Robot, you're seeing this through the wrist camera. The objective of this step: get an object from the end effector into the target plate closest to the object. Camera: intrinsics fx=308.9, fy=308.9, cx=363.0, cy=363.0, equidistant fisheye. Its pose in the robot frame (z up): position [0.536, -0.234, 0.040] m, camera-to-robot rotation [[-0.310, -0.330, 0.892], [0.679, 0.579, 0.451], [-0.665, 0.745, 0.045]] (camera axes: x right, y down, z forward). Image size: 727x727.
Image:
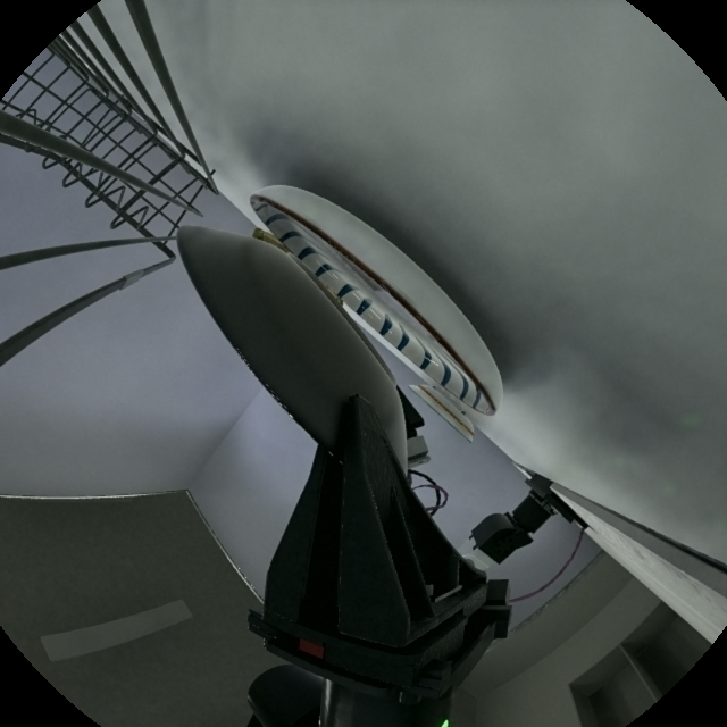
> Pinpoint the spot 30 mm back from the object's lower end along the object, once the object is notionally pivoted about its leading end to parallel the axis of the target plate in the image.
[309, 355]
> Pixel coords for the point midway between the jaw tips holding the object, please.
[366, 412]
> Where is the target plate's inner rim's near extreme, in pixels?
[390, 295]
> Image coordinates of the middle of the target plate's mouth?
[367, 310]
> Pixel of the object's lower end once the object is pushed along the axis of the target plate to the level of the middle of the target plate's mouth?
[358, 300]
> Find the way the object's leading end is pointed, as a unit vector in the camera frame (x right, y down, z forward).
[0.77, -0.64, 0.04]
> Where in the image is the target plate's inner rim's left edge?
[260, 218]
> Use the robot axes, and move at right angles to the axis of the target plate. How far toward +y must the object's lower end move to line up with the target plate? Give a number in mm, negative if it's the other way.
11.1
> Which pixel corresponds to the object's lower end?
[342, 319]
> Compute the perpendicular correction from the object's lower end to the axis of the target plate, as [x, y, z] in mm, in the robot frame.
[5.6, 11.1, 0.0]
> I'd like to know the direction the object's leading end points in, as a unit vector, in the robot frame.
[0.01, 0.17, -0.99]
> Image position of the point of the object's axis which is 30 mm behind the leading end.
[304, 350]
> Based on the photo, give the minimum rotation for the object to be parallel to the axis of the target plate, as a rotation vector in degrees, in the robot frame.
[-10, 0, 0]
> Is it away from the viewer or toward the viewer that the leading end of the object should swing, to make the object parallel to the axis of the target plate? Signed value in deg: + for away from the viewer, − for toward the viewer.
-4
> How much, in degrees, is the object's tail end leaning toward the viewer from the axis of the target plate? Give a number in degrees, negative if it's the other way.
4
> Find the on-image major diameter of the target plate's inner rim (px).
314 px
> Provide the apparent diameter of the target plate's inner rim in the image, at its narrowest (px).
36 px
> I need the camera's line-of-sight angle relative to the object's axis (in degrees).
86°
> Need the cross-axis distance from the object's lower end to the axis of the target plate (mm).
12.4 mm
